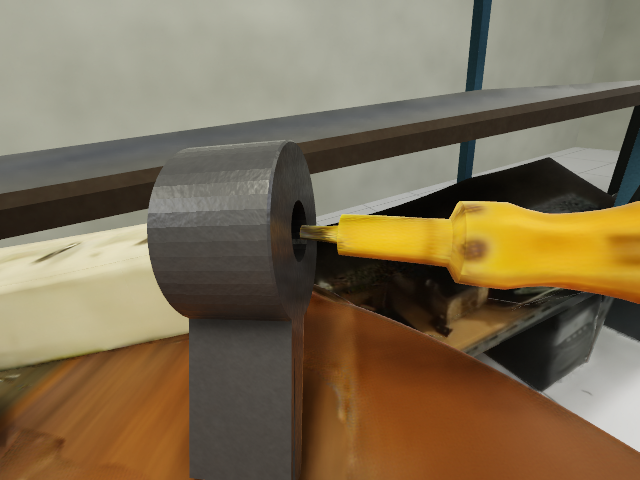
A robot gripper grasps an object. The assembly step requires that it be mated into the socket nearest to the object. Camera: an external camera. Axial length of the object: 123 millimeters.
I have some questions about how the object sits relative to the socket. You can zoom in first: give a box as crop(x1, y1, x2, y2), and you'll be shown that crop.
crop(270, 170, 460, 360)
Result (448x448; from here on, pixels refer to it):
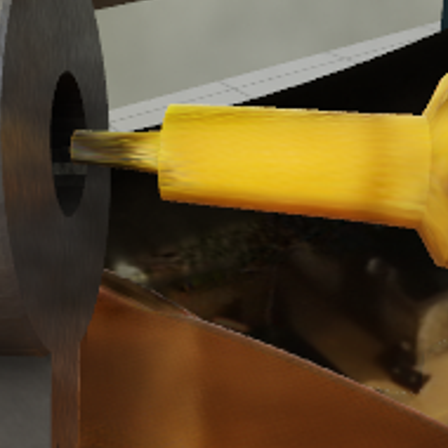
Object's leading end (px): (75, 147)
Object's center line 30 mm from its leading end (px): (339, 163)
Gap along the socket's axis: 1 mm
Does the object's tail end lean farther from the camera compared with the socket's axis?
No
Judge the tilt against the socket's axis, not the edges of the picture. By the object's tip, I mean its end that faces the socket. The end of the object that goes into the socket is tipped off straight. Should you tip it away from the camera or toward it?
toward
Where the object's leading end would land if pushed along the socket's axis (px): (70, 147)
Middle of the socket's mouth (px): (70, 145)
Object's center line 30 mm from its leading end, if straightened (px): (339, 140)
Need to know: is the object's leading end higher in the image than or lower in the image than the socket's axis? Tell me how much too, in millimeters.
0 mm
